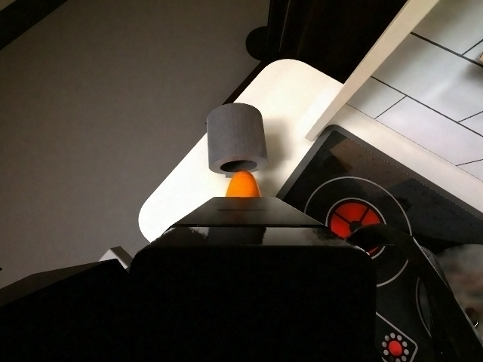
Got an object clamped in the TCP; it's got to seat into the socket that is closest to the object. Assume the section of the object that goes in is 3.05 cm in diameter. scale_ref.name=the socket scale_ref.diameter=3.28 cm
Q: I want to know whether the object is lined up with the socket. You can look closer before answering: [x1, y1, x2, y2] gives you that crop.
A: [180, 110, 280, 210]
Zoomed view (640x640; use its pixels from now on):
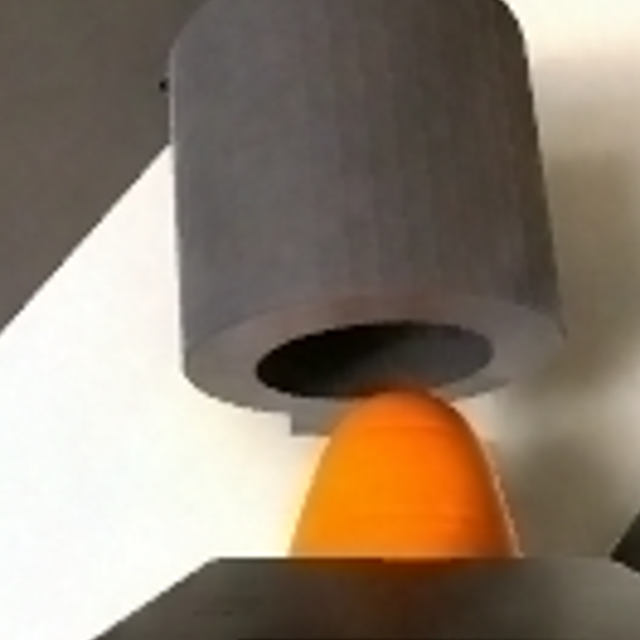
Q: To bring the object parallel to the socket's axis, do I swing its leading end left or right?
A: left
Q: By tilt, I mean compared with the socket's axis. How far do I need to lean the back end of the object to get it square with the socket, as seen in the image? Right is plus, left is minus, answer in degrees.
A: 6°
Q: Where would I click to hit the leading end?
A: (405, 393)
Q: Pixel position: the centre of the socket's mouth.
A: (375, 365)
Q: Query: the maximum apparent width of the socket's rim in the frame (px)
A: 240 px
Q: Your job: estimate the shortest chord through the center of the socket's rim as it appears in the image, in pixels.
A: 75 px
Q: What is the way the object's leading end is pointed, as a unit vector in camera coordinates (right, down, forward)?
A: [0.01, -0.98, 0.22]
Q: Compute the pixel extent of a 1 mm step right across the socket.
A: 7.3
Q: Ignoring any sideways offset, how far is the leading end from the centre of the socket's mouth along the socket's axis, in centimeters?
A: 0.49 cm
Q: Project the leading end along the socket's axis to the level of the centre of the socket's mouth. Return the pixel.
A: (402, 358)
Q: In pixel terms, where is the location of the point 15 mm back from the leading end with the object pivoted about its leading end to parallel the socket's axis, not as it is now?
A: (416, 504)
